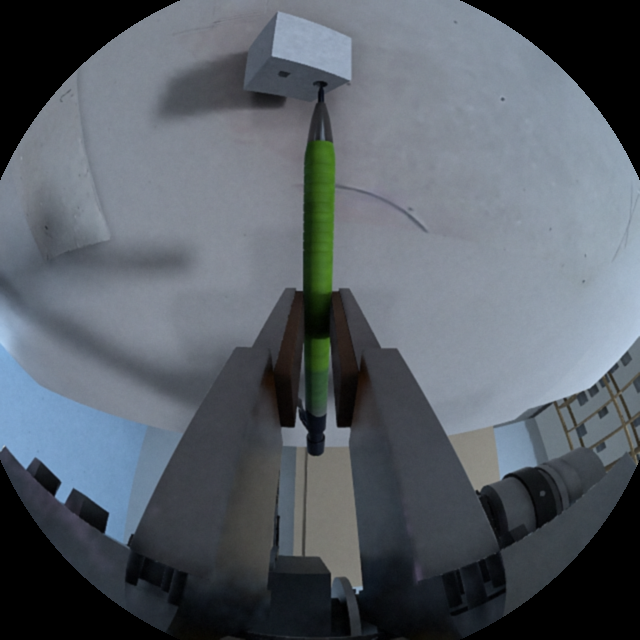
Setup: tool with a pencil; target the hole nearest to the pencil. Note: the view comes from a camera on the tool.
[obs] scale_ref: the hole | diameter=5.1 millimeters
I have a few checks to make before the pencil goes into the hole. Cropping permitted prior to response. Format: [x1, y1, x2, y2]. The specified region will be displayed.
[270, 50, 370, 150]
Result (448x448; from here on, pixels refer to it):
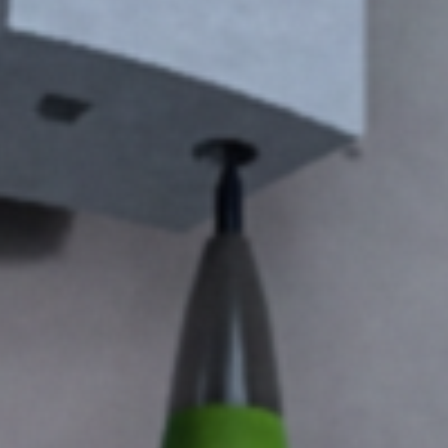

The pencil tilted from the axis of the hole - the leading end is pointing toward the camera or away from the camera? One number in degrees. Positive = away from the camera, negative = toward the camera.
1

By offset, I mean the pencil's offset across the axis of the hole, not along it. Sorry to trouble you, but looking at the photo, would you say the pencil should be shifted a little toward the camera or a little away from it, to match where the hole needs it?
away

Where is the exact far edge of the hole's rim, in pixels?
[224, 167]

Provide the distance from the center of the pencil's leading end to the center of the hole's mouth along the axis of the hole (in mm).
2.8 mm

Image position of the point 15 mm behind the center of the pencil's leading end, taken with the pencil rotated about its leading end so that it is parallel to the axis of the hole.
[224, 324]

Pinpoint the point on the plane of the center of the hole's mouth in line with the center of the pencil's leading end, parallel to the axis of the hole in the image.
[231, 129]
